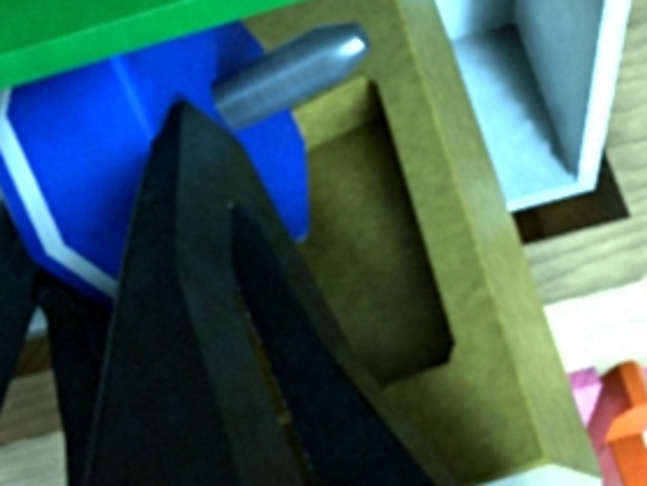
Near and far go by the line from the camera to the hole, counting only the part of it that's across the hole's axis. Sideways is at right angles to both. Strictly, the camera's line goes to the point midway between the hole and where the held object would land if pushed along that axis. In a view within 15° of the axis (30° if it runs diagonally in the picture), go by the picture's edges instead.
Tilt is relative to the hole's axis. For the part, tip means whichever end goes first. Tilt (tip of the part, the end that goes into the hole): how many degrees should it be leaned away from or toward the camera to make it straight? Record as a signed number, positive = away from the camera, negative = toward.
12°
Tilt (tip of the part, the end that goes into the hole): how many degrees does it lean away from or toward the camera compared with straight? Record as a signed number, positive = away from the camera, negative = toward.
-12°
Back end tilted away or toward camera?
away
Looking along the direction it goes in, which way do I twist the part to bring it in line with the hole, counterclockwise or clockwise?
Twist it 3° counterclockwise.
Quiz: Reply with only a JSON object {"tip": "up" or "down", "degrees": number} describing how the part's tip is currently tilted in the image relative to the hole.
{"tip": "down", "degrees": 10}
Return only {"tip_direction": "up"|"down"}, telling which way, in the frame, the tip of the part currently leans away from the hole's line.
{"tip_direction": "down"}
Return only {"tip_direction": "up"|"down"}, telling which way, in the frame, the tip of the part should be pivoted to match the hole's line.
{"tip_direction": "up"}
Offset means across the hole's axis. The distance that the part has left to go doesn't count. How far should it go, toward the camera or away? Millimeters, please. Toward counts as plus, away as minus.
+14 mm
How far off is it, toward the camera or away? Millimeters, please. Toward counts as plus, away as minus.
-14 mm
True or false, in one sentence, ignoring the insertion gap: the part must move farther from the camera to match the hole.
False, it must not move farther from the camera.
